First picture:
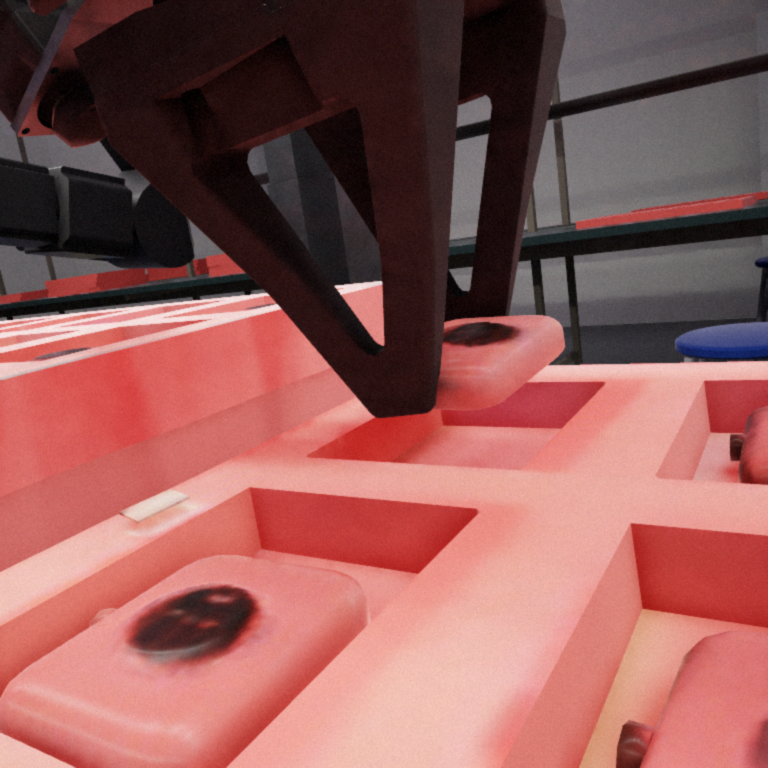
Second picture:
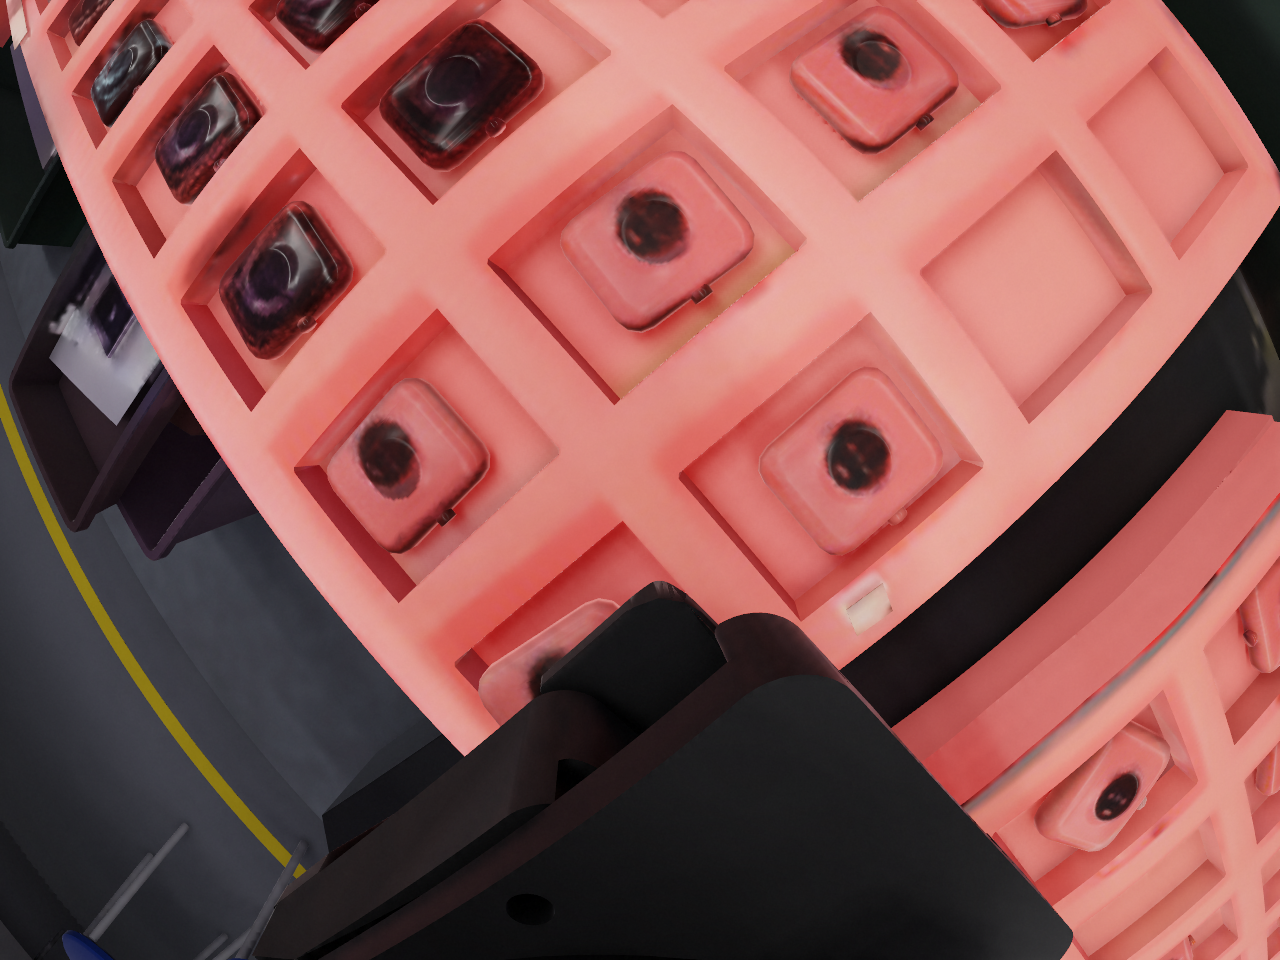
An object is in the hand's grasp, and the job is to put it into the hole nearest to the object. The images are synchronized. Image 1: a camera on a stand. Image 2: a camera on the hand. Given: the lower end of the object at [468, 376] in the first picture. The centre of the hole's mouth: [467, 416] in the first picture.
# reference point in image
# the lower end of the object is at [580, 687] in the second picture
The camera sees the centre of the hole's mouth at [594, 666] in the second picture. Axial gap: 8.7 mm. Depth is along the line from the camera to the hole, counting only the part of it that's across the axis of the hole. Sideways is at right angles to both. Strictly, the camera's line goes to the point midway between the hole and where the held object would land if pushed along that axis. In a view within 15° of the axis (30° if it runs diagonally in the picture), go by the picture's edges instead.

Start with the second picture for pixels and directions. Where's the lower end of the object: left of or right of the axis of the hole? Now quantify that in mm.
Left, 1 mm
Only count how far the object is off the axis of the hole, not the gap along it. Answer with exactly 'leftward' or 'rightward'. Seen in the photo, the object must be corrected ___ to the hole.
rightward
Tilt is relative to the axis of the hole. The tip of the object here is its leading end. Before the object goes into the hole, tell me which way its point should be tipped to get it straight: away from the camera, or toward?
Toward
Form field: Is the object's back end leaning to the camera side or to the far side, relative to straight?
The back end leans 5° to the camera side.
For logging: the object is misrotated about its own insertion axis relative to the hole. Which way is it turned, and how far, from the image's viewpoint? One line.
clockwise 6 degrees
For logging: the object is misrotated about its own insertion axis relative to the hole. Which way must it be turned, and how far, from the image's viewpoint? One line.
counterclockwise 6 degrees
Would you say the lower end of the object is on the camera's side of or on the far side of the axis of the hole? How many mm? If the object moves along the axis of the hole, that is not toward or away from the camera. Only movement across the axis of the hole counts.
Far side, 3 mm
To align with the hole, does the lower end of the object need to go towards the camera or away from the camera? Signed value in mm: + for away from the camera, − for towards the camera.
-3
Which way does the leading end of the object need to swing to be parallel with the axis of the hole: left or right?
Right
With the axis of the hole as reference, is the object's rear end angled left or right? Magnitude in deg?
Right, 4°
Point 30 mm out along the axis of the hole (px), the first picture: [451, 285]
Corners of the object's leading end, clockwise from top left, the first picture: [356, 407], [450, 349], [574, 346], [492, 414]
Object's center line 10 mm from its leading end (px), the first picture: [460, 334]
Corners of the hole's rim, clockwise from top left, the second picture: [451, 663], [622, 519], [749, 661], [571, 786]
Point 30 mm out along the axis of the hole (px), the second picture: [573, 723]
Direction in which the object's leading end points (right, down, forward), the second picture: [-0.01, -0.07, 1.00]
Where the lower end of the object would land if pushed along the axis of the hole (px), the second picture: [586, 673]
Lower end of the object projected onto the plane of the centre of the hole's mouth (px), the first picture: [472, 412]
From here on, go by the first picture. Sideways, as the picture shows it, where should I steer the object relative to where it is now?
Further left
